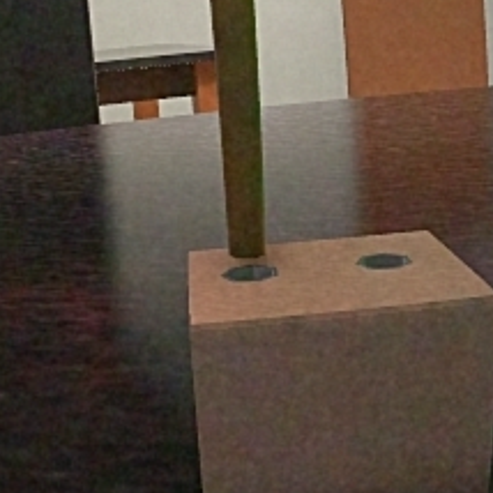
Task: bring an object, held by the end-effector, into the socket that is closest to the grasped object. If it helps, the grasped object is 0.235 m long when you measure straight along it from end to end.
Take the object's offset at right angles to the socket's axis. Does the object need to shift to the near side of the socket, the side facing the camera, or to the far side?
near
